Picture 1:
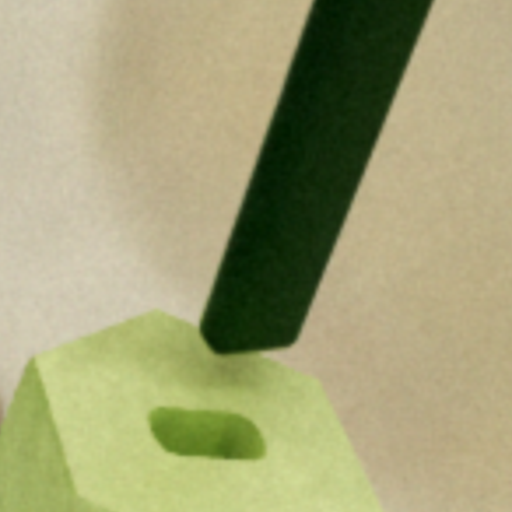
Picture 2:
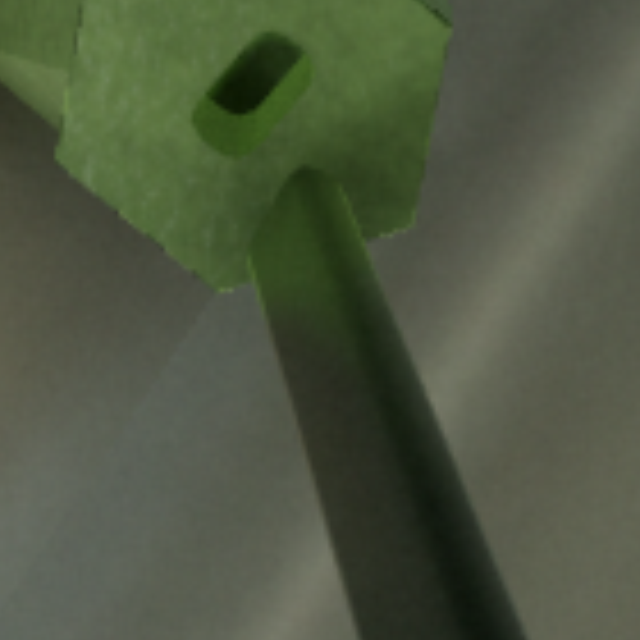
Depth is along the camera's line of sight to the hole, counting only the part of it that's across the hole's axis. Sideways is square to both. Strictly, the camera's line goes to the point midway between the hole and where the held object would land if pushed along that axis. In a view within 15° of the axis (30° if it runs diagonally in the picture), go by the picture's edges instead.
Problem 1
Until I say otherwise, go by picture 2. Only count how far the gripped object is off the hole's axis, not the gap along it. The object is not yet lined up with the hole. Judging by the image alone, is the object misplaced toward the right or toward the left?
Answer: Toward the right
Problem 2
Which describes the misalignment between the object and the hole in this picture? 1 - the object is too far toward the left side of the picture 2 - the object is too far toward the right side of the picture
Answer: 2
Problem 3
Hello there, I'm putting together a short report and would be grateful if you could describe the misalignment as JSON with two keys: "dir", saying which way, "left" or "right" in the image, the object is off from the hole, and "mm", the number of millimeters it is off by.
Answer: {"dir": "right", "mm": 3}
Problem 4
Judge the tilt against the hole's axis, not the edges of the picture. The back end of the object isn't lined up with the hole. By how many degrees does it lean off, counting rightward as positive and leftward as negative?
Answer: +5°
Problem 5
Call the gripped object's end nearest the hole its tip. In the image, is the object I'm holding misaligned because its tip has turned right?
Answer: No
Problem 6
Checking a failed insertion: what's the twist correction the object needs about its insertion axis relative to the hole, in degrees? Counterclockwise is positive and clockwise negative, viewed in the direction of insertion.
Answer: -11°
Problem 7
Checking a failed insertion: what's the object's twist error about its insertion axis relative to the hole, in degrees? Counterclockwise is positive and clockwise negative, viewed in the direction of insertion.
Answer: 11°
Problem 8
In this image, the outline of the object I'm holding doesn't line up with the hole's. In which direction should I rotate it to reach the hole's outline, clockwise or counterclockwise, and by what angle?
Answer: Clockwise, 11°.
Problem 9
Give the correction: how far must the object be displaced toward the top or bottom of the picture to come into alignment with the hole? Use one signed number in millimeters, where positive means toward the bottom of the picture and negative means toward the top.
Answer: -9 mm
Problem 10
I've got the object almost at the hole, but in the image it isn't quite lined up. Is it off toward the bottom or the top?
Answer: bottom
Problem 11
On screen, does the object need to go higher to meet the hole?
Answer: Yes
